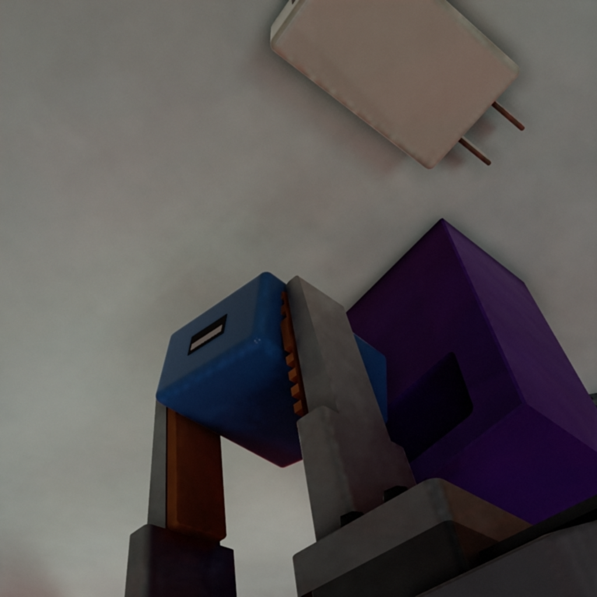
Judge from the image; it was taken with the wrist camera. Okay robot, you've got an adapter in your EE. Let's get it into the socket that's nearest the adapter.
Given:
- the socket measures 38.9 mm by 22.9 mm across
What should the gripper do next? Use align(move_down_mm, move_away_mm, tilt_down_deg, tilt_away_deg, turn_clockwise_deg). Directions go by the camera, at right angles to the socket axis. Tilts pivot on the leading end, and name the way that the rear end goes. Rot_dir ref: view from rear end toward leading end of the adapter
align(-7.4, -11.2, 1, 9, -14)

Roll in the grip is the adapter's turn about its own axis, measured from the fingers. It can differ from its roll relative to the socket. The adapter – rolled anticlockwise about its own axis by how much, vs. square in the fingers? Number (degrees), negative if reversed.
-11
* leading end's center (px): (337, 416)
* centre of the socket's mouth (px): (407, 424)
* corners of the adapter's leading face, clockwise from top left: (292, 407), (389, 360), (391, 426), (286, 470)
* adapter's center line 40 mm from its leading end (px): (220, 343)
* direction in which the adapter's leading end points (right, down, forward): [0.71, 0.51, 0.49]
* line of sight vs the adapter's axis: 52 degrees
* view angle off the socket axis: 55 degrees
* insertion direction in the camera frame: [0.78, 0.51, 0.36]
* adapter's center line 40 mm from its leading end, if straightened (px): (210, 342)
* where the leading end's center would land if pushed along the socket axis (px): (372, 437)
